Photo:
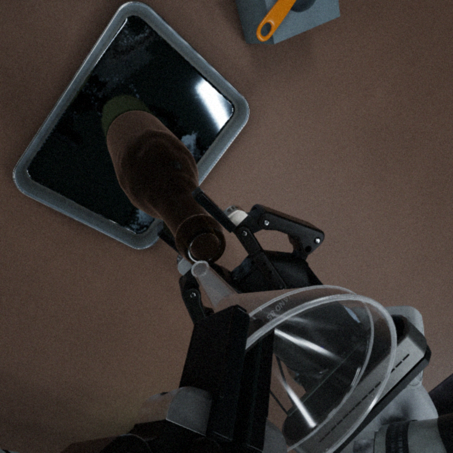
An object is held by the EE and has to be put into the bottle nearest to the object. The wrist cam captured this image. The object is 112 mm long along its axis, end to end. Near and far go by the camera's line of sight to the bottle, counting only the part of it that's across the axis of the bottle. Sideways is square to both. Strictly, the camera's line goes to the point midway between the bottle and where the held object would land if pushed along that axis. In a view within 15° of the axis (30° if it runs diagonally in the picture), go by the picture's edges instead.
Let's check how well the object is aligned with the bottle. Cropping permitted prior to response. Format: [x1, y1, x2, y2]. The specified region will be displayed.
[150, 200, 270, 320]
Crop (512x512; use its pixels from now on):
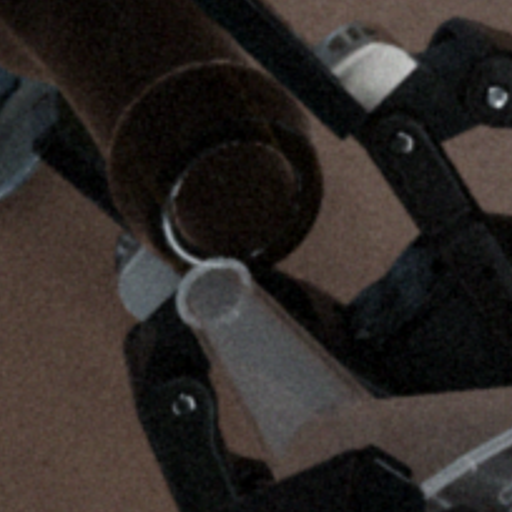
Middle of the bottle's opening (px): (238, 203)
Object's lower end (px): (212, 291)
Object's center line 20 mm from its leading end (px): (264, 358)
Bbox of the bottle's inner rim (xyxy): [174, 144, 300, 259]
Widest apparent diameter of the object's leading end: 82 px
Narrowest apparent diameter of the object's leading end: 64 px
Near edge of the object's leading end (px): (195, 262)
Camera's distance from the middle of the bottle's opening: 22.8 cm
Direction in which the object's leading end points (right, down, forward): [-0.43, -0.38, 0.82]
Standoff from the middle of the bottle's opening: 3.6 mm
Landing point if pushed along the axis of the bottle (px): (205, 278)
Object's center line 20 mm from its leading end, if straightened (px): (253, 367)
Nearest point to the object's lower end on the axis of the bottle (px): (245, 214)
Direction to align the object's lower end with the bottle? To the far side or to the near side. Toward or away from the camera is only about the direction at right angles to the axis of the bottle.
Near side
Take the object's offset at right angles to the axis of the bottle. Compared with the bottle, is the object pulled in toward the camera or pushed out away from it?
Pushed out
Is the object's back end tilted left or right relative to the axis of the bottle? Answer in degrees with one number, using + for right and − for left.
5
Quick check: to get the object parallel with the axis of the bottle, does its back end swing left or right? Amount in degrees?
5 degrees left
